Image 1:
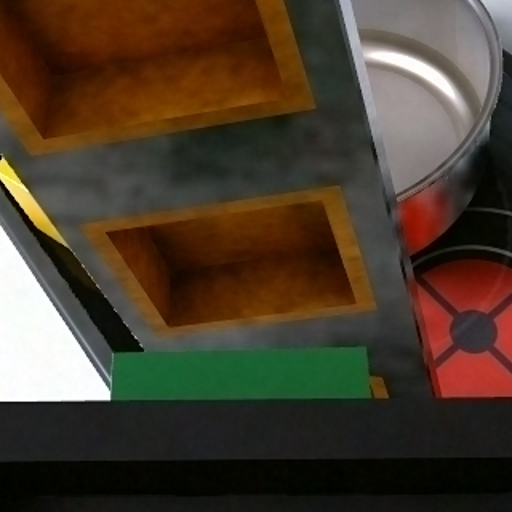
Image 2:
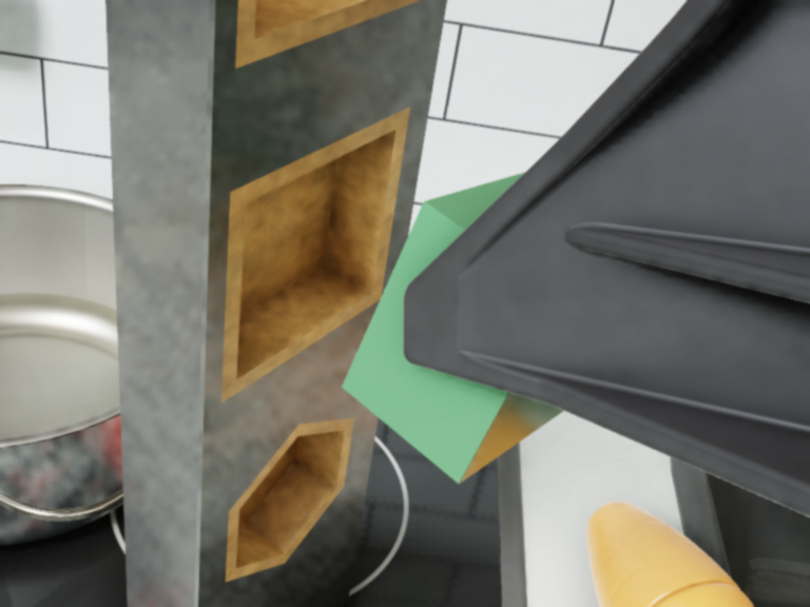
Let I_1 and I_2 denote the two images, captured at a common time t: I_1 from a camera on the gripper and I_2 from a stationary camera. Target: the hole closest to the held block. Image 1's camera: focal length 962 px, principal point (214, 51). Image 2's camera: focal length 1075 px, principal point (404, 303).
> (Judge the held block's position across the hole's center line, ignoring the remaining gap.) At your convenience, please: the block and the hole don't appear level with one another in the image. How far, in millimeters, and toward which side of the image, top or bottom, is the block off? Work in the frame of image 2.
Toward the top, 8.4 mm
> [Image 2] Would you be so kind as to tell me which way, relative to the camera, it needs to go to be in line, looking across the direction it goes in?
Away from the camera
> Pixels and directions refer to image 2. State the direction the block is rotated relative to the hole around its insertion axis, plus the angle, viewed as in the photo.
clockwise, 12°
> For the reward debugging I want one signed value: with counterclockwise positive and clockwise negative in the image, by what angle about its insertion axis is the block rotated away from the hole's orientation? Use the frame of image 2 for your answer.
-12°
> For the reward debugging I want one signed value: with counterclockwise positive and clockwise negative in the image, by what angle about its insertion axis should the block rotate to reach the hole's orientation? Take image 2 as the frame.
12°
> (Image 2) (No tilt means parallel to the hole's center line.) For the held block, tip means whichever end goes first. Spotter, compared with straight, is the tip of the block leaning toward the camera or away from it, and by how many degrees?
Toward the camera, 4°
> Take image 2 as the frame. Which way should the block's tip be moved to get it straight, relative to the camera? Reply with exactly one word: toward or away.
away
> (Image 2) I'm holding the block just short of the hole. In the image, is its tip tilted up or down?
Up
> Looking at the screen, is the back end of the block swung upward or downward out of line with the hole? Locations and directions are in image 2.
downward
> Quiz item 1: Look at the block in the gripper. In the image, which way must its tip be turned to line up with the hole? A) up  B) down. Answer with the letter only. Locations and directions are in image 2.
B
